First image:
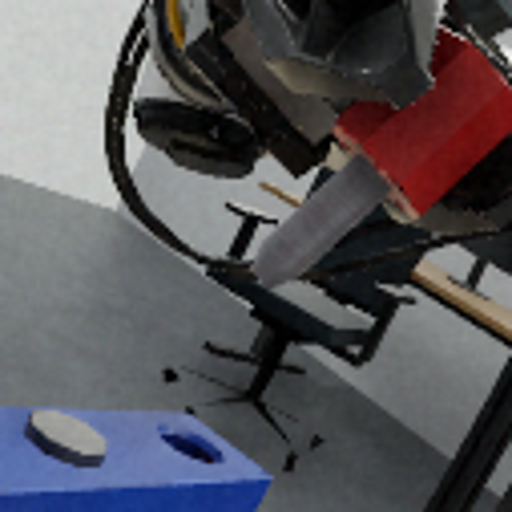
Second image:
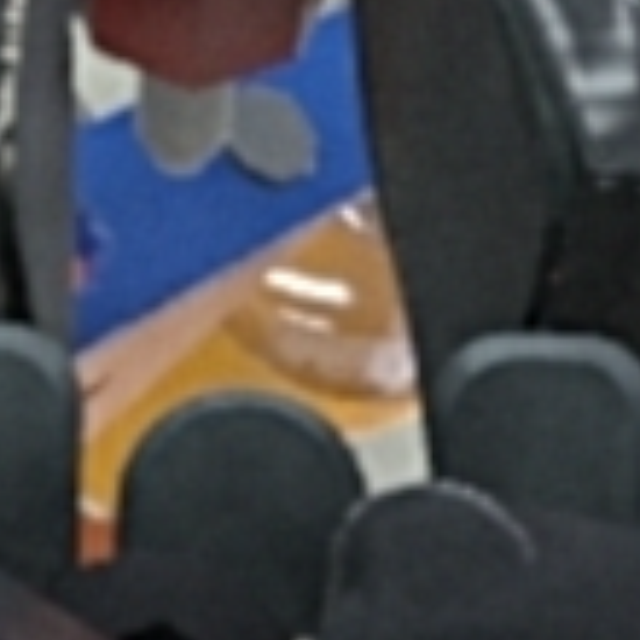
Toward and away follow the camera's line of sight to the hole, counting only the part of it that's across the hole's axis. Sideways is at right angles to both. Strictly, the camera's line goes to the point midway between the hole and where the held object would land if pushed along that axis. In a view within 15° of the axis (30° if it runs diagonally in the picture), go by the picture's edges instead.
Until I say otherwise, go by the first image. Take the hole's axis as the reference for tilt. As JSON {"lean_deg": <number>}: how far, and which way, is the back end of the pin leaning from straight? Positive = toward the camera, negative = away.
{"lean_deg": -7}

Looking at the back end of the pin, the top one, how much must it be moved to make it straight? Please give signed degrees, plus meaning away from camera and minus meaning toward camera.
-7°

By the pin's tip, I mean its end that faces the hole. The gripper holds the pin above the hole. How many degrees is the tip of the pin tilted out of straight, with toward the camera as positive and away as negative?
+7°

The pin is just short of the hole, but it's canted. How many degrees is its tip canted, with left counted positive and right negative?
+21°

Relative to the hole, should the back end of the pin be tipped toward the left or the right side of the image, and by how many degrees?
Toward the left side, 21 degrees

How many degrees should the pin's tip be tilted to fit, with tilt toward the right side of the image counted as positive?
21°

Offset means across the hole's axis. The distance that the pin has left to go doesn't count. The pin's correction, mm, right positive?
2 mm

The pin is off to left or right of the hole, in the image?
Left

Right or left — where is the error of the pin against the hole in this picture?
Left

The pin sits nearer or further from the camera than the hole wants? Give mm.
Further, 3 mm.

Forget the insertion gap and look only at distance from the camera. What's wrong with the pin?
Too far from the camera.

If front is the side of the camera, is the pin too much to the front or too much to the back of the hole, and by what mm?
Too much to the back, 3 mm.
